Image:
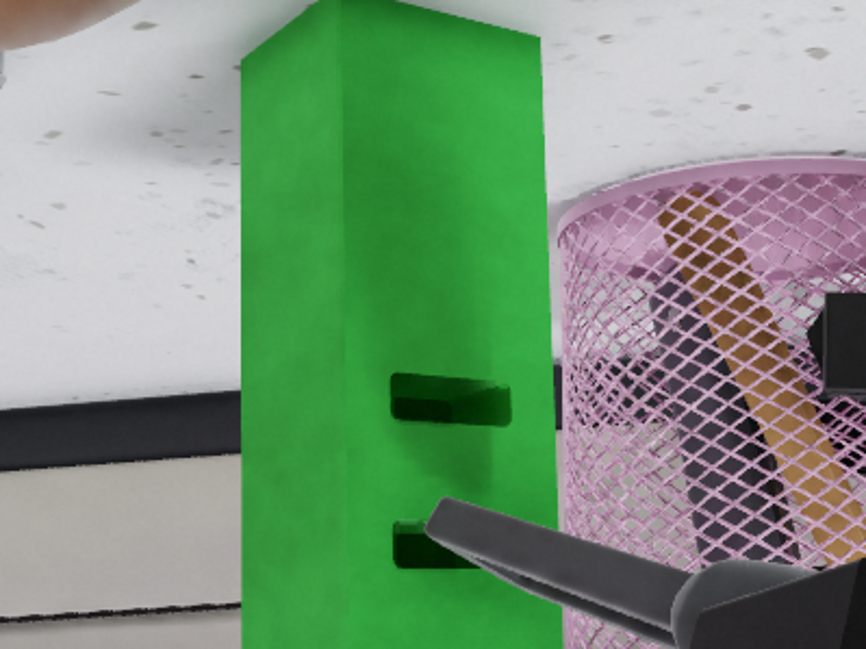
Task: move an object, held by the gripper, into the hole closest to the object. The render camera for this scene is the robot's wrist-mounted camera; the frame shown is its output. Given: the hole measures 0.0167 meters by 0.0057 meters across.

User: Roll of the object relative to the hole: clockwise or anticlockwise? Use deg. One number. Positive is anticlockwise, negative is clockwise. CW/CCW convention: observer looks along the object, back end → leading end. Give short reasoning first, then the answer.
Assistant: Across its leading end, its midline runs from (465, 559) to (487, 521)
Matched to the hole, that would run from (474, 562) to (478, 519)
So it's rolled about 27° clockwise
Answer: -27

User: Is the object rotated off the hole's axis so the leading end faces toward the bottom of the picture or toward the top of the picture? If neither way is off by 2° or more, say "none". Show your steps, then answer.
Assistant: Leading end at (476, 540)
30 mm back along its center line: (597, 584)
If it were straight, that would be at (629, 510)
The difference has a component of 65.4 px toward the bottom of the picture
At about 9.82 px/mm, that's 65.4 / 9.82 = 6.7 mm
Its back end leans asin(6.7 / 30) = 13° that way, so its leading end points toward the top of the picture
Answer: up

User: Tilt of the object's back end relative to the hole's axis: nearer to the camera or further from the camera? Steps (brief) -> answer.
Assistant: Leading end at (476, 540)
30 mm back along its center line: (597, 584)
If it were straight, that would be at (629, 510)
The difference has a component of 38.5 px nearer to the camera
At about 7.93 px/mm, that's 38.5 / 7.93 = 4.9 mm
Its back end leans asin(4.9 / 30) = 9° that way, so its leading end points further from the camera
Answer: nearer

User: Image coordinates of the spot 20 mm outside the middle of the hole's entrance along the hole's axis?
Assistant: (549, 526)

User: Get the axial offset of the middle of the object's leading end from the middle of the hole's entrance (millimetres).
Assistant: 4.9 mm

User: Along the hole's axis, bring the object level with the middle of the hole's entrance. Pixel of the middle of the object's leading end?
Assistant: (455, 544)
